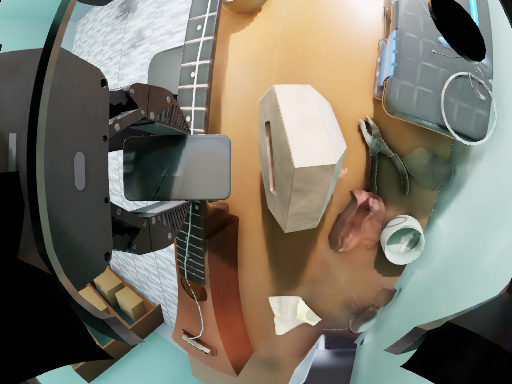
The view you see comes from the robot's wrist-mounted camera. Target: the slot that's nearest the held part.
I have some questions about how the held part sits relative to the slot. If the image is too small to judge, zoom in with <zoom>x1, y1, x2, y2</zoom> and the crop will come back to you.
<zoom>120, 60, 330, 270</zoom>
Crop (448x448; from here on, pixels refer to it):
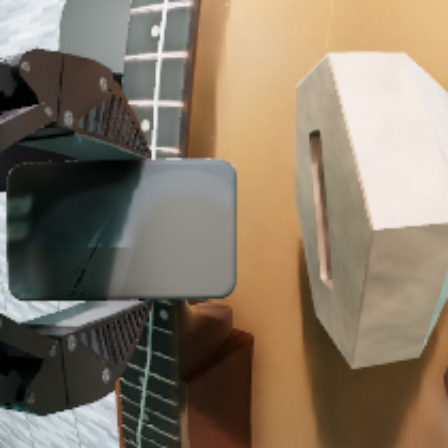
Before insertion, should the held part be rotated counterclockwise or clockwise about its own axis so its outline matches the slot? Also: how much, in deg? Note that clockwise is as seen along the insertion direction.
7 deg clockwise
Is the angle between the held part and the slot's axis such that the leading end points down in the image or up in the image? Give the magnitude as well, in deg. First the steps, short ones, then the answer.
Leading end at (235, 229)
50 mm back along its center line: (124, 229)
If it were straight, that would be at (127, 243)
The difference has a component of 13.5 px up in the image
At about 2.22 px/mm, that's 13.5 / 2.22 = 6.1 mm
Its rear end leans asin(6.1 / 50) = 7° that way, so its leading end points down in the image
Answer: 7 deg down
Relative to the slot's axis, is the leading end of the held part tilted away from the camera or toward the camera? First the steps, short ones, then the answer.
If it were straight, the held part would be seen about 89° from end-on
It's seen about 85° from end-on
Its rear end leans 89 - 85 = 4° toward the camera, so its leading end points away from the camera
Answer: away
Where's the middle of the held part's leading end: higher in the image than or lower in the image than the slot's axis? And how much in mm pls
4.6 mm lower
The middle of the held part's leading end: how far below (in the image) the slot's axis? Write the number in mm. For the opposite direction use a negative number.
4.6
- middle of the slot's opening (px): (320, 209)
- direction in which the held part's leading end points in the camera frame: [0.98, -0.01, 0.21]
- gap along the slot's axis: 35.9 mm
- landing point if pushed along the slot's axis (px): (313, 220)
